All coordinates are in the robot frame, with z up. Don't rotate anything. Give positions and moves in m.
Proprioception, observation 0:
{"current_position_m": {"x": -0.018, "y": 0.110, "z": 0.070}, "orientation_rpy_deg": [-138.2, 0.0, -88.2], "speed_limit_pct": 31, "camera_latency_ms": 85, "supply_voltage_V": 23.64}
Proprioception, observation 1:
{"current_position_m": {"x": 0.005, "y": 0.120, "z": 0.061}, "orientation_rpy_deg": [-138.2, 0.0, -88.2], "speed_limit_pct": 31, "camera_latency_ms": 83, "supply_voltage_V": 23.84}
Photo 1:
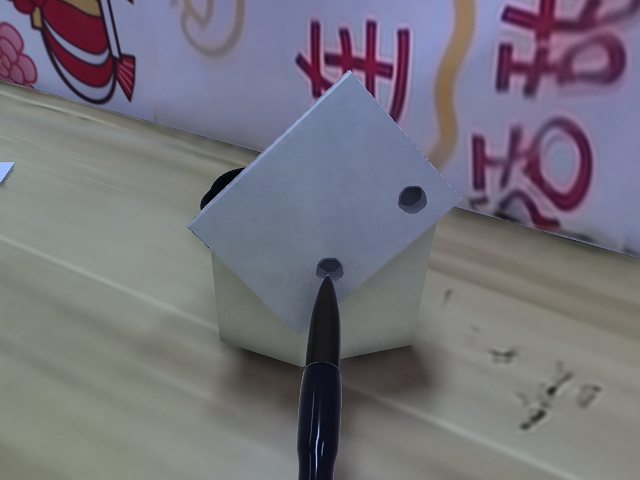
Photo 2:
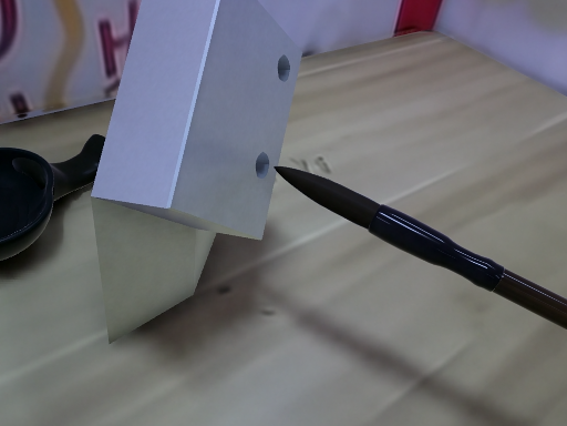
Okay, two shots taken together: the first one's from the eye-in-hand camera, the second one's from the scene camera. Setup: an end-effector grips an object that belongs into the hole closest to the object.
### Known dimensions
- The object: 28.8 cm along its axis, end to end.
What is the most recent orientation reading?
[-138.2, 0.0, -88.2]
